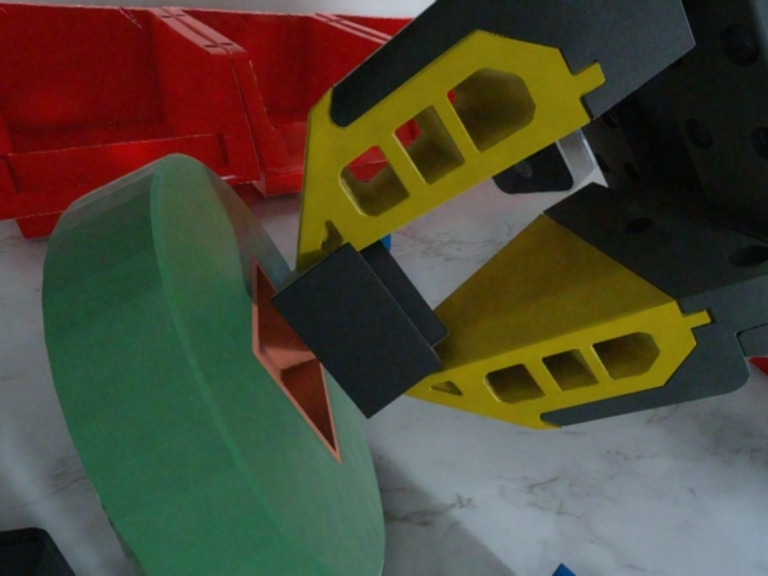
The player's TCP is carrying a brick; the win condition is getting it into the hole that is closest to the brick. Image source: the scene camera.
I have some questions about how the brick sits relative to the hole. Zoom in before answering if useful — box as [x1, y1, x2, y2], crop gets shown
[130, 186, 520, 576]
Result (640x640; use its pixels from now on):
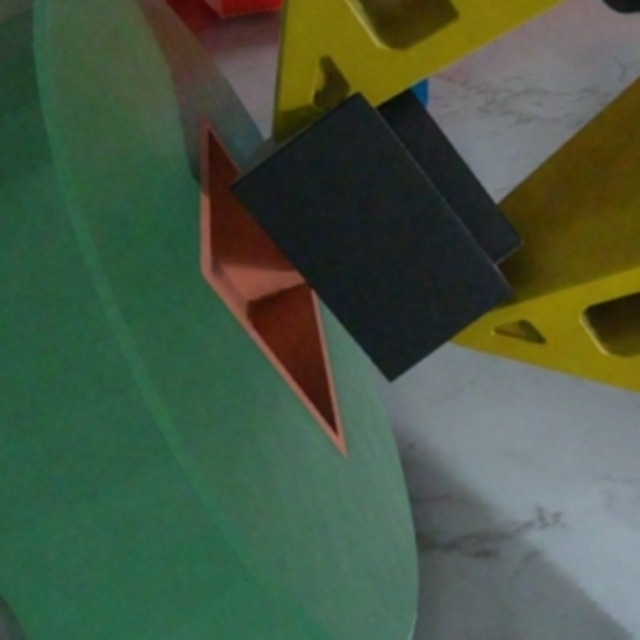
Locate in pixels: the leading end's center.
(316, 251)
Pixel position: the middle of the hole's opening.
(270, 276)
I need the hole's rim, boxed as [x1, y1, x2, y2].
[207, 126, 339, 439]
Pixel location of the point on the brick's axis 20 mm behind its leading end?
(431, 166)
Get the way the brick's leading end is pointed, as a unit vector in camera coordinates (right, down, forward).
[-0.80, 0.60, 0.04]
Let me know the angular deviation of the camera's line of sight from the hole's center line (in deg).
76°
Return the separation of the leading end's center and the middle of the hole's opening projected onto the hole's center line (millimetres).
7.4 mm
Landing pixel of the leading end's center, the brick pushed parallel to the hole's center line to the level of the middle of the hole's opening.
(269, 274)
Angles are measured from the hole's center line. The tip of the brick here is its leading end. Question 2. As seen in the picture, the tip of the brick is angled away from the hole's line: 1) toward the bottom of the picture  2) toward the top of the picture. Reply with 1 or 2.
1
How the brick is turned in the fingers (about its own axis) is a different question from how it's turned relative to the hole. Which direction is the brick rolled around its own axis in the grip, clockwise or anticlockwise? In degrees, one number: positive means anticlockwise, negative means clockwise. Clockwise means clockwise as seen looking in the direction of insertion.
-11
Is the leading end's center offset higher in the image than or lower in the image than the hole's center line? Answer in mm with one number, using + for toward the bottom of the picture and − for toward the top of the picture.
-0.4
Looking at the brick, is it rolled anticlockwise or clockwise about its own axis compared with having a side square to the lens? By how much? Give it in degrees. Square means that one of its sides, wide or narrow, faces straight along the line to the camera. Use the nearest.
anticlockwise, 12°
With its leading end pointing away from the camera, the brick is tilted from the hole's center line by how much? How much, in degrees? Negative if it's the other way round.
2
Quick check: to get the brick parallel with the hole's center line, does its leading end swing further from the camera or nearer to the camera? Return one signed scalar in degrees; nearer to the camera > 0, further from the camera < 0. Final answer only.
2
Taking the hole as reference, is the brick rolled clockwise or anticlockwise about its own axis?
clockwise
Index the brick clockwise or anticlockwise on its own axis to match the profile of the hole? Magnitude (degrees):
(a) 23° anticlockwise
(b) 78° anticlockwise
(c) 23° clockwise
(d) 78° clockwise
a
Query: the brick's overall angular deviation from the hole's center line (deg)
11°
